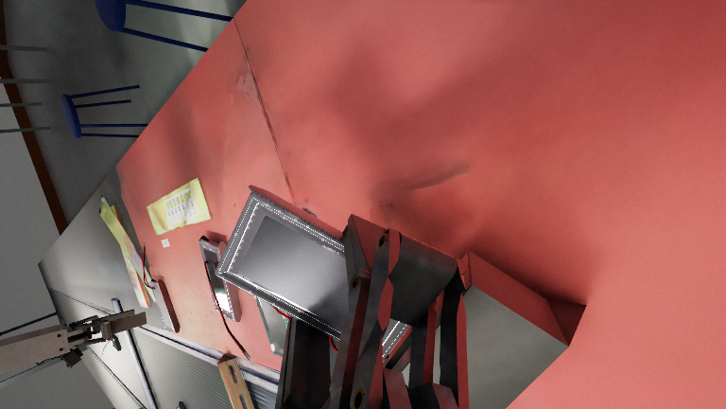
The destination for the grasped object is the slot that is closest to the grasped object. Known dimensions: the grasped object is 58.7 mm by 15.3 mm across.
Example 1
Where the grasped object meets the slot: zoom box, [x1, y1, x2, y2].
[130, 49, 490, 409]
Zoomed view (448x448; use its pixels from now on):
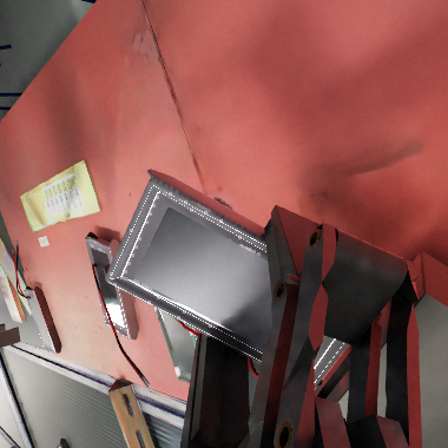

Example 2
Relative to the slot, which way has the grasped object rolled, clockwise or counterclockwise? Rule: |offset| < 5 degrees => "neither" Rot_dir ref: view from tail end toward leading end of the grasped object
neither

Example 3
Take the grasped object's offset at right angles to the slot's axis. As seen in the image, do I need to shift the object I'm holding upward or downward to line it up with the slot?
downward

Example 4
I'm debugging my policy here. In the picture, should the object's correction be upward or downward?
Downward

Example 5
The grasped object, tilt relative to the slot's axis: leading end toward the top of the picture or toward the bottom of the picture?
Up

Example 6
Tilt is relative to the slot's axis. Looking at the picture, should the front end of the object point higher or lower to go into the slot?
lower

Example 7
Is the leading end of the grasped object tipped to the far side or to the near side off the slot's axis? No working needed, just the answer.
Far side

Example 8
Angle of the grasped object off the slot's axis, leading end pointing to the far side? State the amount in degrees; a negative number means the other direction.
+8

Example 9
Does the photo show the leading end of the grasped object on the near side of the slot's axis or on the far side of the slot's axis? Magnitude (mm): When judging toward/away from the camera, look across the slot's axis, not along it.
Unclear from this view: probably between 8 mm to the near side and 3 mm to the far side. I'd look again from closer, or from another side.
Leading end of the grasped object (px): (351, 344)
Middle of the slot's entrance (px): (344, 366)
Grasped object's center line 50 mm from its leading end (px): (257, 293)
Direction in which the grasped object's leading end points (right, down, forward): [0.87, 0.49, 0.06]
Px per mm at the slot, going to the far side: 0.5
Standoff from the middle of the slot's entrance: 2 mm
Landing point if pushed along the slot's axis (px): (355, 347)
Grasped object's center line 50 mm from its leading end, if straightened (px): (262, 284)
